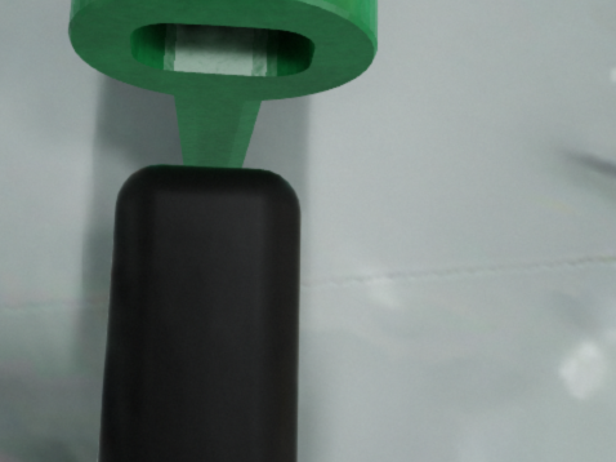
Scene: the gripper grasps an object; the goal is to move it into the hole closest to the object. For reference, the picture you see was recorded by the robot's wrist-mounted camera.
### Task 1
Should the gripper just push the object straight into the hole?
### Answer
Yes. It's lined up and straight, so slide it straight in.

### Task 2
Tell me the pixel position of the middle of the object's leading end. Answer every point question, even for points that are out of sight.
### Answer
(209, 174)

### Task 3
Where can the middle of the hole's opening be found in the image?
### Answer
(221, 51)

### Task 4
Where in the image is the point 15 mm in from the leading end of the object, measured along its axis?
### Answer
(202, 336)

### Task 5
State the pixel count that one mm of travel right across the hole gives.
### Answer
10.3

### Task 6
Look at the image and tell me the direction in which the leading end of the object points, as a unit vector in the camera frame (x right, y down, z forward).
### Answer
[0.05, -0.92, 0.38]

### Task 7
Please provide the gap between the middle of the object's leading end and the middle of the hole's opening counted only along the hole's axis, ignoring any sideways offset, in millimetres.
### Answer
12

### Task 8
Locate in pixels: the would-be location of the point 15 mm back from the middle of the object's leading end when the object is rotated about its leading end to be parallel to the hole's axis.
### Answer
(200, 336)

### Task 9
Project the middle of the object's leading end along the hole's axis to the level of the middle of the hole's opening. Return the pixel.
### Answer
(216, 51)
